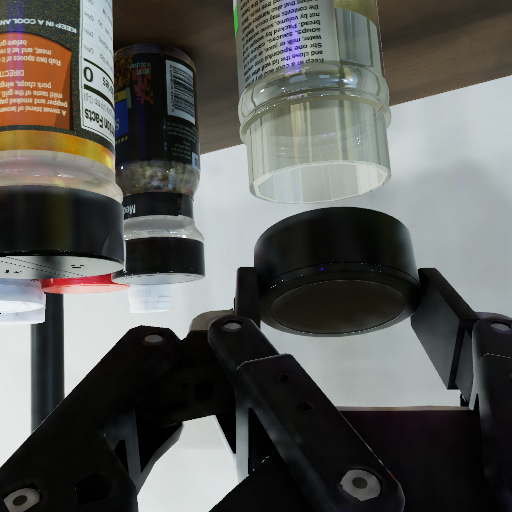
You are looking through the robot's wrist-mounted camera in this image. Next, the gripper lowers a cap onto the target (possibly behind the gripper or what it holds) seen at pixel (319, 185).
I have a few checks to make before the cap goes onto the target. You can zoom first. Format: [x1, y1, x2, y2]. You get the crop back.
[220, 40, 490, 310]
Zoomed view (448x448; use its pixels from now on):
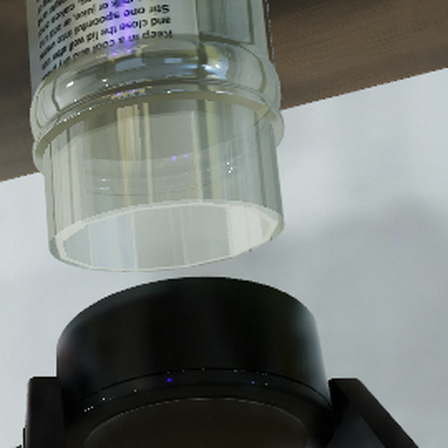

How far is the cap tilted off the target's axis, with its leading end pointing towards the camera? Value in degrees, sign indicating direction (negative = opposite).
-21

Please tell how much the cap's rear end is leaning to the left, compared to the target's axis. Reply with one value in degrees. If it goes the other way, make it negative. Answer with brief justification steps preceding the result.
Leading end at (185, 350)
20 mm back along its center line: (192, 437)
If it were straight, that would be at (193, 445)
The difference has a component of 0.3 px to the left
At about 5.0 px/mm, that's 0.3 / 5.0 = 0.1 mm
Its rear end leans asin(0.1 / 20) = 0° that way
Answer: 0

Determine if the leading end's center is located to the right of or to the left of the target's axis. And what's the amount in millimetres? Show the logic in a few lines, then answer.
Leading end at (185, 350), target at (164, 241)
Gap along the axis ≈ 24.7 mm
Pushed straight on, it lands at (174, 237)
Its miss has a component of 10.4 px to the right
Scale that way ≈ 4.67 px/mm
Offset = 10.4 / 4.67 = 2.2 mm
Answer: 2.2 mm right

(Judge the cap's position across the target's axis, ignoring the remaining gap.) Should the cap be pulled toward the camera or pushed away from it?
pushed

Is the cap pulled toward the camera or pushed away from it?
pulled
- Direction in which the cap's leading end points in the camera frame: [0.00, -0.87, 0.49]
